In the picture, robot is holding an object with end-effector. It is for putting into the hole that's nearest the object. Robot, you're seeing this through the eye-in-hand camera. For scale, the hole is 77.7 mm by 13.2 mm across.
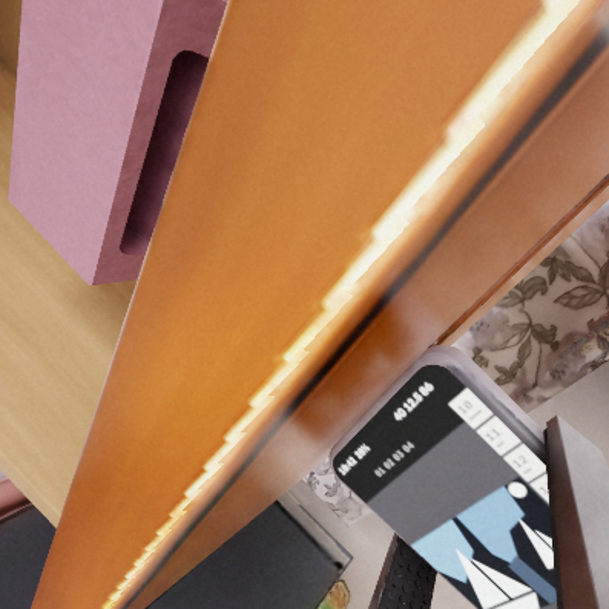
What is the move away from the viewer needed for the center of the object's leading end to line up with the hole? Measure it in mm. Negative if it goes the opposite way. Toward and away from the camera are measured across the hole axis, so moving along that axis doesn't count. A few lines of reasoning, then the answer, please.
Leading end at [373, 403], hole at [163, 170]
Gap along the axis ≈ 103.7 mm
Pushed straight in, it lands at [166, 175]
Its miss has a component of 6.3 px away from the viewer
Scale that way ≈ 2.57 px/mm
Offset = 6.3 / 2.57 = 2.5 mm
Final answer: -2.5

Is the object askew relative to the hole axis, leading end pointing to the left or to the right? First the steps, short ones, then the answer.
Leading end at [373, 403]
50 mm back along its center line: [473, 499]
If it were straight, that would be at [466, 505]
The difference has a component of 9.0 px to the right
At about 2.82 px/mm, that's 9.0 / 2.82 = 3.2 mm
Its rear end leans asin(3.2 / 50) = 4° that way, so its leading end points to the left
Final answer: left

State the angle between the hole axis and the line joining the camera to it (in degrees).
50
